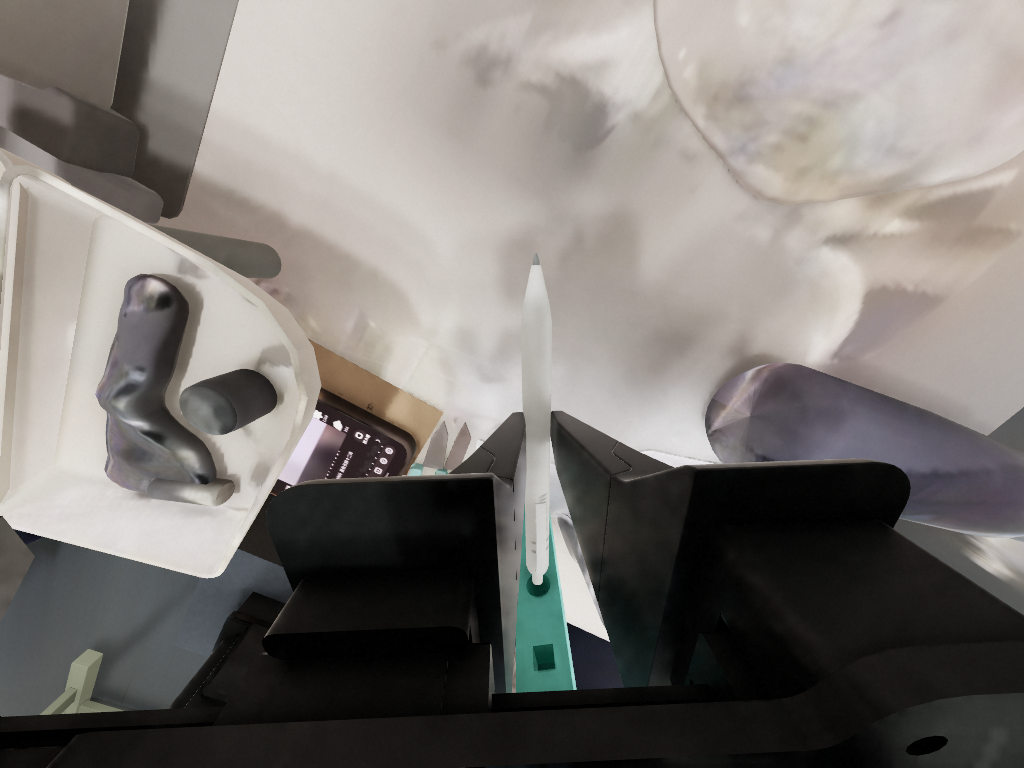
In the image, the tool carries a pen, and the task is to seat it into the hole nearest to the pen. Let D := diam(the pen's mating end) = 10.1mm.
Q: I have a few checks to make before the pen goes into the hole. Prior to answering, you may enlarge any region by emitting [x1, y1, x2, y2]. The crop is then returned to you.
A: [500, 510, 610, 620]
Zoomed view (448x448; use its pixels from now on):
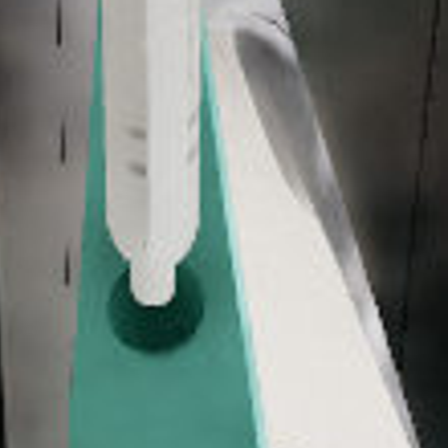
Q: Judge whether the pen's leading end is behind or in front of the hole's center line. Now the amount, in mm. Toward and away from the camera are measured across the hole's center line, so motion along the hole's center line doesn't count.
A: In front, 1.9 mm
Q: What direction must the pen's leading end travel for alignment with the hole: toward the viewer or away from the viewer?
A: Away
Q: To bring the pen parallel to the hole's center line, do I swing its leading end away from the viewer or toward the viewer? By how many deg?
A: Toward, 3°
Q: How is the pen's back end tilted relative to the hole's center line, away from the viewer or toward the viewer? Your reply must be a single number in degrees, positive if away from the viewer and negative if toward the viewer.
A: -3
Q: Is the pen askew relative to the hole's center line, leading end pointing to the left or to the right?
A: Left
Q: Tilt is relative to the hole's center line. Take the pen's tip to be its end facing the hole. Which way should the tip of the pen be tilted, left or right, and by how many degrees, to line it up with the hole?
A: Right, 10 degrees
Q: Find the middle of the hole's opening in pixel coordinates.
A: (155, 304)
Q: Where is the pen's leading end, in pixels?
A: (152, 289)
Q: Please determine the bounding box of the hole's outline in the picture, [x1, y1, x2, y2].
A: [106, 258, 205, 353]
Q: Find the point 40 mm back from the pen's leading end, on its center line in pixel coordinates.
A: (151, 11)
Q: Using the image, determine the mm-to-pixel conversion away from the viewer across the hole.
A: 8.1
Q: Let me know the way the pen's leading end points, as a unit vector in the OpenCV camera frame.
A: [0.03, 0.94, 0.34]
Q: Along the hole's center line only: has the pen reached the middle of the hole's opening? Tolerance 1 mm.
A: No
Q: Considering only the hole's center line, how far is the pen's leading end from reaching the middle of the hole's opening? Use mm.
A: 4.7 mm
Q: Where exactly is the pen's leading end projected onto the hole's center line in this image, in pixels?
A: (148, 274)
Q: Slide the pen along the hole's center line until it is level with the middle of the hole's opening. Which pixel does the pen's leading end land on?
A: (159, 318)
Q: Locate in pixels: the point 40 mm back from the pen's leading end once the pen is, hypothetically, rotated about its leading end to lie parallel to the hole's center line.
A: (85, 11)
